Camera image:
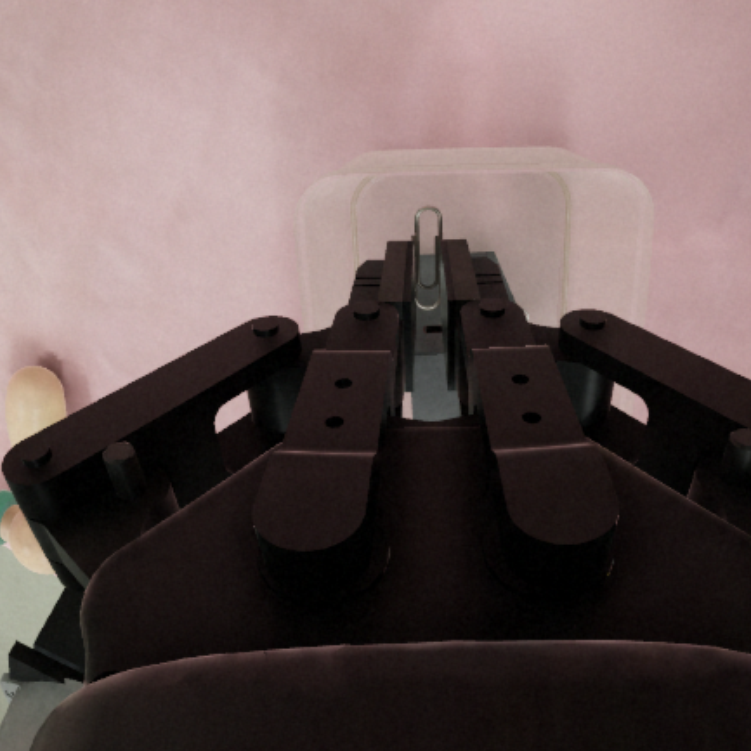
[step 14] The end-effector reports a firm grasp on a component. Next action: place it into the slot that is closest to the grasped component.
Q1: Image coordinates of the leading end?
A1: (428, 309)
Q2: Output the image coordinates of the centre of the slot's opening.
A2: (444, 328)
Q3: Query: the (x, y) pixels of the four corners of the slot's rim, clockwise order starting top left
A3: (424, 326), (464, 324), (465, 331), (424, 333)
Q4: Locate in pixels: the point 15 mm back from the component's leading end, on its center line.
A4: (427, 256)
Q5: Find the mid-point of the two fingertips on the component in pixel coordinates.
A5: (427, 286)
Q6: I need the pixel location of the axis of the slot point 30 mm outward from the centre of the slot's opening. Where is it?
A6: (442, 225)
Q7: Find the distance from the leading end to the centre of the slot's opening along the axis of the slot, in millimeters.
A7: 9.2
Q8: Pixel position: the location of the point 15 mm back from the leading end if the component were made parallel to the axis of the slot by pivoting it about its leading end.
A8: (426, 256)
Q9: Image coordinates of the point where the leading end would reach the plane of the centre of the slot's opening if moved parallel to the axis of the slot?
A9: (429, 340)
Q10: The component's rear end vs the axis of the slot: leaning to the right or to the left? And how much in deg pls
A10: 1 degree right
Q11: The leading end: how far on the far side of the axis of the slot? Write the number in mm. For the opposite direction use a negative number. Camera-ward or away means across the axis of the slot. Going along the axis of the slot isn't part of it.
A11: -7.6
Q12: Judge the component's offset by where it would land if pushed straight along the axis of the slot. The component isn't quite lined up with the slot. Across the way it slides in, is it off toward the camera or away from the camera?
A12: toward
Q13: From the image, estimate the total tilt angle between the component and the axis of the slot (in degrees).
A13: 2
